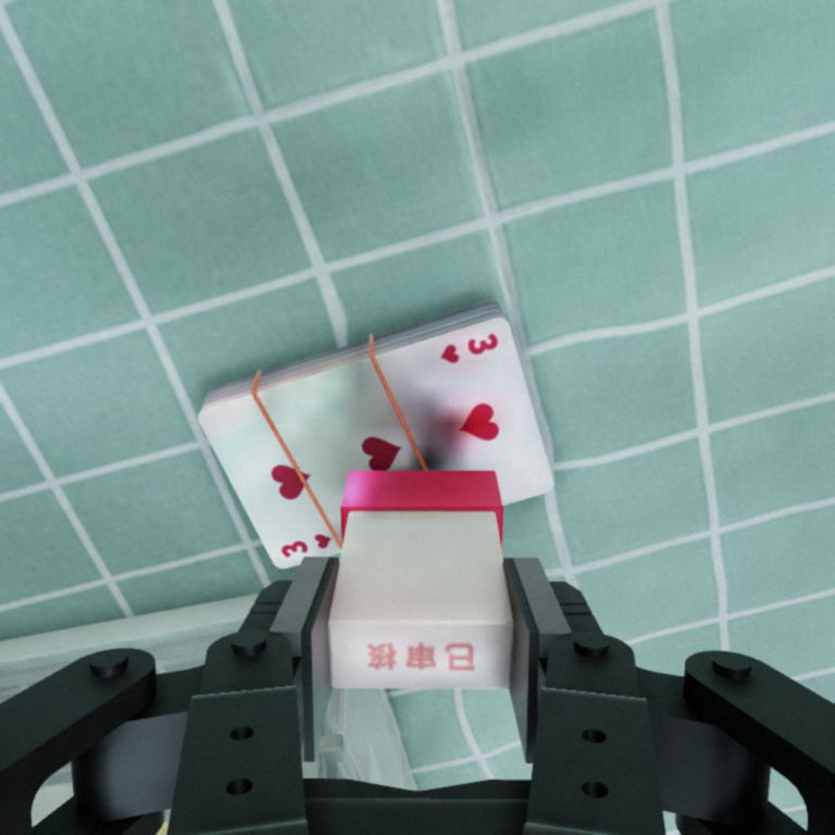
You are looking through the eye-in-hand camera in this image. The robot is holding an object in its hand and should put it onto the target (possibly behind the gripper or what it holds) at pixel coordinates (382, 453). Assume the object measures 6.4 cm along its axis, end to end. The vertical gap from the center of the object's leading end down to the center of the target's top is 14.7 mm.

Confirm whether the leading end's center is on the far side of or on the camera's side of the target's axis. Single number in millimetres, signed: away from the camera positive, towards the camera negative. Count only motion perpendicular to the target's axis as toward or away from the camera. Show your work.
Leading end at (422, 500), target at (382, 453)
Gap along the axis ≈ 14.7 mm
Pushed straight on, it lands at (419, 470)
Its miss has a component of 20.3 px away from the camera
Scale that way ≈ 3.13 px/mm
Offset = 20.3 / 3.13 = 6.5 mm
So: 6.5
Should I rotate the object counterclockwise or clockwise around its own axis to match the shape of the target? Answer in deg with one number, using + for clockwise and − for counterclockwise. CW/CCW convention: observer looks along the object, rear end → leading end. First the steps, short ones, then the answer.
Across its leading end, its midline runs from (349, 500) to (494, 501)
Matched to the target, that would run from (354, 520) to (492, 480)
So it's rolled about 18° clockwise
So: -18
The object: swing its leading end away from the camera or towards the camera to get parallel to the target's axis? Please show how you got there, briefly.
Leading end at (422, 500)
50 mm back along its center line: (421, 612)
If it were straight, that would be at (437, 640)
The difference has a component of 27.2 px towards the camera
At about 3.78 px/mm, that's 27.2 / 3.78 = 7.2 mm
Its rear end leans asin(7.2 / 50) = 8° that way, so its leading end points away from the camera
So: Towards
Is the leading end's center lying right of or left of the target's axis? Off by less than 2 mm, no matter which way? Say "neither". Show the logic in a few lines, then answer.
Leading end at (422, 500), target at (382, 453)
Gap along the axis ≈ 14.7 mm
Pushed straight on, it lands at (419, 470)
Its miss has a component of 35.0 px right
Scale that way ≈ 3.66 px/mm
Offset = 35.0 / 3.66 = 9.6 mm
So: Right
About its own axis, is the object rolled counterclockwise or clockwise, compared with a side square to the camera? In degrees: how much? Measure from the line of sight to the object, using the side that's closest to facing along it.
1° counterclockwise
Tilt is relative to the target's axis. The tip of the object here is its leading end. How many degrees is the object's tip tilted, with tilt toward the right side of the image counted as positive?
3°
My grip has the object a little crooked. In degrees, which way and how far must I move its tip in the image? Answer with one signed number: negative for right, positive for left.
3°
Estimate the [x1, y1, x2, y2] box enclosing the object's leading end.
[348, 469, 495, 531]
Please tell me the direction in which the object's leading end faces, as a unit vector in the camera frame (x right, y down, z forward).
[0.01, -0.34, 0.94]
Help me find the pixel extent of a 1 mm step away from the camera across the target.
3.2
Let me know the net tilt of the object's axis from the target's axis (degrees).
9
